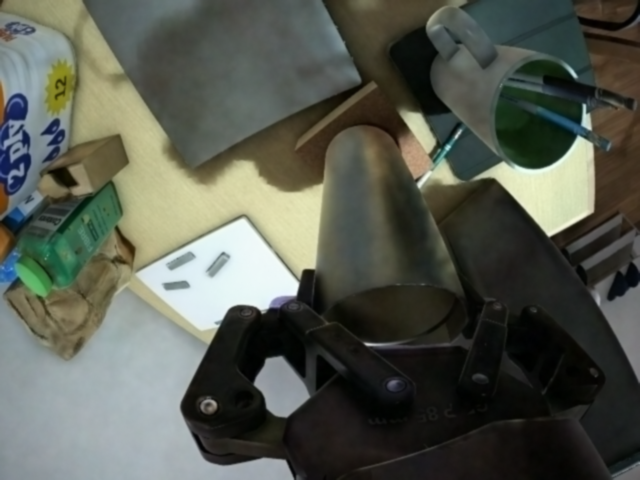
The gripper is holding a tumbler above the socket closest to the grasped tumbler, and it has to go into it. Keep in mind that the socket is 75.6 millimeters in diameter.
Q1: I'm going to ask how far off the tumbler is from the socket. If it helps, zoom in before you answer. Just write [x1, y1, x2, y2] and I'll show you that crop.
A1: [200, 30, 550, 380]
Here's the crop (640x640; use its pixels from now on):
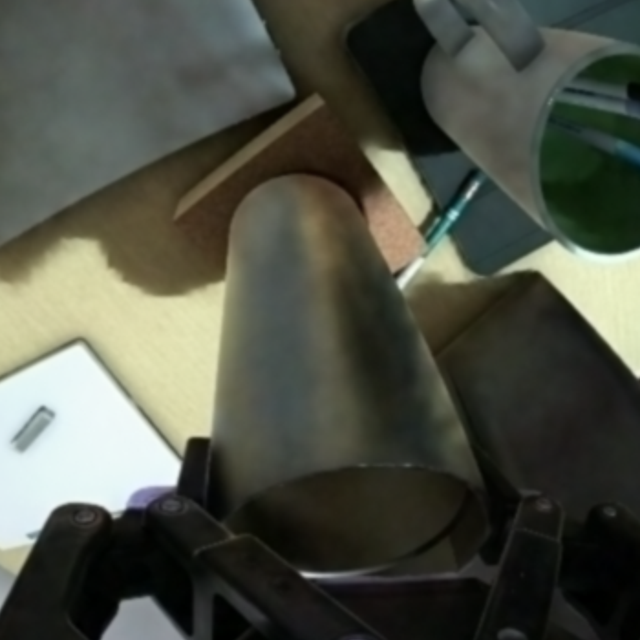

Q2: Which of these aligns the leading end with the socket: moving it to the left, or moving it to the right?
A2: Right

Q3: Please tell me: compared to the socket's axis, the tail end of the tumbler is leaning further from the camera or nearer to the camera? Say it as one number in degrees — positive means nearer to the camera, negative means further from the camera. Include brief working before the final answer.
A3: Leading end at (297, 236)
50 mm back along its center line: (306, 283)
If it were straight, that would be at (305, 280)
The difference has a component of 2.5 px further from the camera
At about 1.89 px/mm, that's 2.5 / 1.89 = 1.3 mm
Its tail end leans asin(1.3 / 50) = 1° that way, so its leading end points nearer to the camera
So: -1

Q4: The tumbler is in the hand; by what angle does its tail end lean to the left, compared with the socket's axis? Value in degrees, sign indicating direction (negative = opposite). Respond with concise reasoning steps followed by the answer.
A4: Leading end at (297, 236)
50 mm back along its center line: (306, 283)
If it were straight, that would be at (305, 280)
The difference has a component of 0.3 px to the right
At about 2.17 px/mm, that's 0.3 / 2.17 = 0.1 mm
Its tail end leans asin(0.1 / 50) = 0° that way
So: 0

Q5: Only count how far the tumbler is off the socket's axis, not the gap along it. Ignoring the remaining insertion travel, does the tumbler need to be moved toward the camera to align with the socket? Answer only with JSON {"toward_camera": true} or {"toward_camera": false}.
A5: {"toward_camera": false}

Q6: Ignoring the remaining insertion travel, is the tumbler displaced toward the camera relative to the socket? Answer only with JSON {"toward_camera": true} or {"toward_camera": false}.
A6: {"toward_camera": true}
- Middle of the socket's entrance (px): (305, 230)
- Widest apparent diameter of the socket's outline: 129 px
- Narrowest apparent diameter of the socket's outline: 117 px
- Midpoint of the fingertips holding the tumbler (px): (332, 453)
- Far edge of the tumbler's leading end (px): (309, 291)
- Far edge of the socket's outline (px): (316, 285)
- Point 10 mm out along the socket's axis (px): (306, 237)
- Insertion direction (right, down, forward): [0.05, -0.64, 0.76]
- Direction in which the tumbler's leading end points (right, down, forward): [0.04, -0.66, 0.75]
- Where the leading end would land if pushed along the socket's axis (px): (294, 220)
